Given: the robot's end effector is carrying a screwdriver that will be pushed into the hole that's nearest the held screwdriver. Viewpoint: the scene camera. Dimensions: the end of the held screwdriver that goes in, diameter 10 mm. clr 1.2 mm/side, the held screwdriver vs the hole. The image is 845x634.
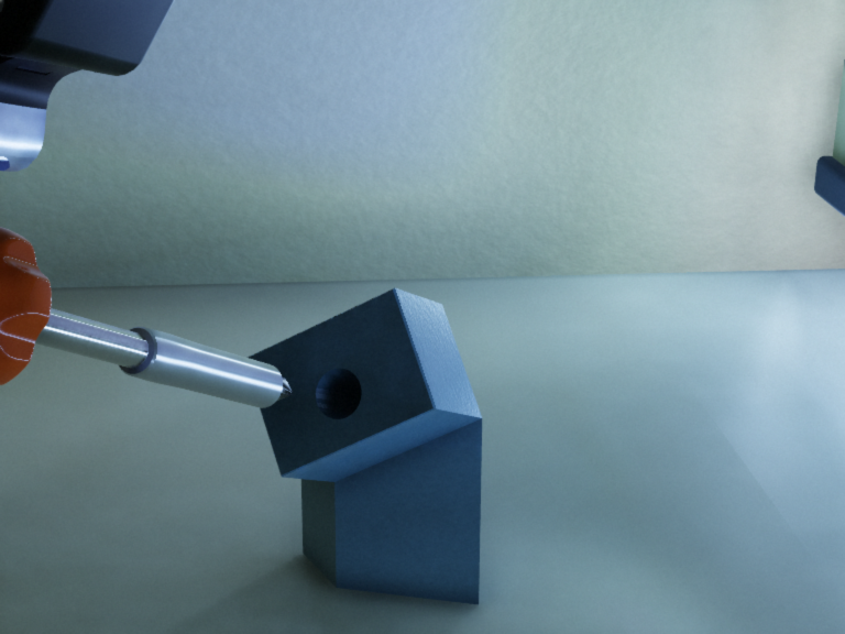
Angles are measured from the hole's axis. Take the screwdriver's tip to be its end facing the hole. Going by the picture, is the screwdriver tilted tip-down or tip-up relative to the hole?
tip-down
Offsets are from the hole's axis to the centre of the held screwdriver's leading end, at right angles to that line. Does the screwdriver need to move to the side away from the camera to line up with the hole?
No
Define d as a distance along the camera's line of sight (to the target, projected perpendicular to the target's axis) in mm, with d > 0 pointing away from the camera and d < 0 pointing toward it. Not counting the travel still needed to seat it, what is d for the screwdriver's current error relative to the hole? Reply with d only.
0.6
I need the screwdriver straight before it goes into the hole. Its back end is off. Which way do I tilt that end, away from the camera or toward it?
Toward the camera.
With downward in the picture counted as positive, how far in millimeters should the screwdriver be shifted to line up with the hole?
-2.0 mm
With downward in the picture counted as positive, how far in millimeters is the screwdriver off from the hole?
+2.0 mm
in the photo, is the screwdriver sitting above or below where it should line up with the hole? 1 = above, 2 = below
2
